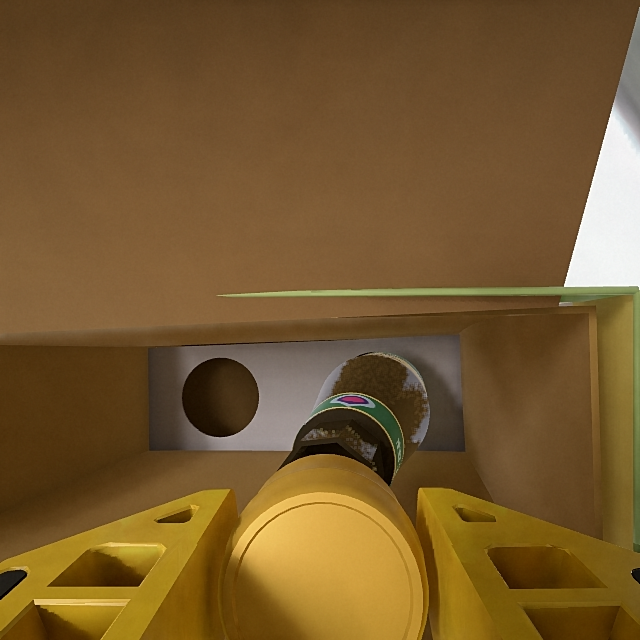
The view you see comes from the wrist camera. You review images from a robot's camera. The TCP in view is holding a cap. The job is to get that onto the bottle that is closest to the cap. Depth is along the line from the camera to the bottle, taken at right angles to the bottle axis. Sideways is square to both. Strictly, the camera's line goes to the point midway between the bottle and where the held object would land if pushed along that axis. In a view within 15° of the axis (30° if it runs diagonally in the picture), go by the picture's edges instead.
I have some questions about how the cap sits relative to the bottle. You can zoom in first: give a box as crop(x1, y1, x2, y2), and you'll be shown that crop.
crop(170, 310, 500, 640)
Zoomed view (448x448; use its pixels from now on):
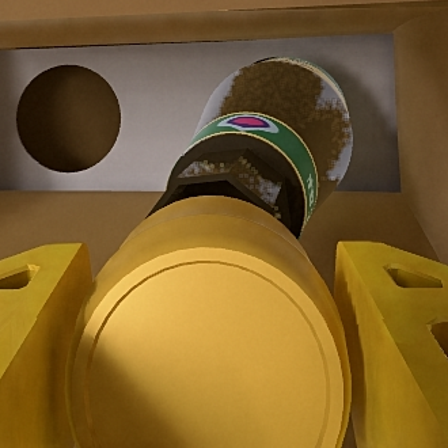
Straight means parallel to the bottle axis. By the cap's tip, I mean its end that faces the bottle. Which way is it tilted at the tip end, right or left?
left
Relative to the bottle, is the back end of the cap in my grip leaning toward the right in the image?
Yes
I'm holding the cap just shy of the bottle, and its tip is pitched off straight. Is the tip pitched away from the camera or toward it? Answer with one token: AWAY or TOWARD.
AWAY
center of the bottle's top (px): (210, 242)
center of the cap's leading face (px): (211, 304)
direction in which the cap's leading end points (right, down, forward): [0.03, 0.16, 0.99]
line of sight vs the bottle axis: 19.6 degrees
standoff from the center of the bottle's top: 25.3 mm
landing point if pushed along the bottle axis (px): (235, 254)
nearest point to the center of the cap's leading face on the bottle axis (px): (182, 289)
